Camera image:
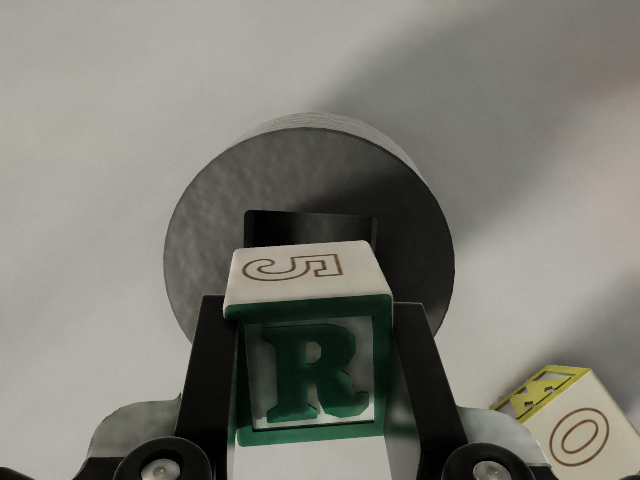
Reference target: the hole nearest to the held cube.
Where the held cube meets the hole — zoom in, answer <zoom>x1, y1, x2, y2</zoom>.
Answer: <zoom>210, 130, 490, 410</zoom>
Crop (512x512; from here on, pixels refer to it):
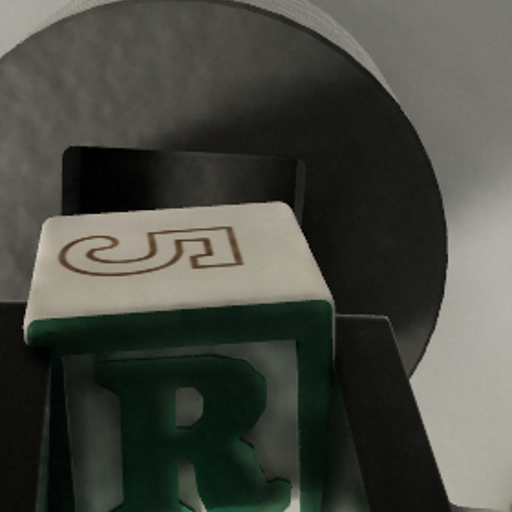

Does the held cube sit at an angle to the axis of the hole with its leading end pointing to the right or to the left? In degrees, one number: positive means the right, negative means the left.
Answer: -6

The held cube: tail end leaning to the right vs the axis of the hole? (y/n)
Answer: yes

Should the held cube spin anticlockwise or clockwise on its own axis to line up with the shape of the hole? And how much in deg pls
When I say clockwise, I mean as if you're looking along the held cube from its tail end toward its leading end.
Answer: clockwise, 5°

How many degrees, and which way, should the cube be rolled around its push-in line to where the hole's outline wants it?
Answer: 5° clockwise.

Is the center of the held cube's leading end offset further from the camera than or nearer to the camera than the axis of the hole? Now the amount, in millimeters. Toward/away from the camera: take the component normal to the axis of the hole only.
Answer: further, 3 mm

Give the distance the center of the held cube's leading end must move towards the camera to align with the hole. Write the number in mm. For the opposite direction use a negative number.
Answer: +3

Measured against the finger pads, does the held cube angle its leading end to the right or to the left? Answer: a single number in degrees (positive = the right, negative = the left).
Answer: 0

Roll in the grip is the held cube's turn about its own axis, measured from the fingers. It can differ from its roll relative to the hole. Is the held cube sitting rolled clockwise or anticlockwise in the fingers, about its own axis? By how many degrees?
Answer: anticlockwise, 6°
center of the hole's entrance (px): x=178, y=265
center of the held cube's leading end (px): x=172, y=320
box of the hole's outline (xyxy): [58, 145, 306, 378]
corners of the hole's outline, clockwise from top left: x=60, y=145, x=306, y=157, x=290, y=378, x=58, y=365
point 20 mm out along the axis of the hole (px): x=169, y=324
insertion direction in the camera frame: [0.04, -0.29, 0.95]
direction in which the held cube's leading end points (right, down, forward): [-0.06, -0.31, 0.95]
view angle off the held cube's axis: 24°
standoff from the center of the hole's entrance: 11 mm
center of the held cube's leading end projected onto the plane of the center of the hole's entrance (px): x=178, y=287
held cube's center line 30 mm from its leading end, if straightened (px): x=154, y=439
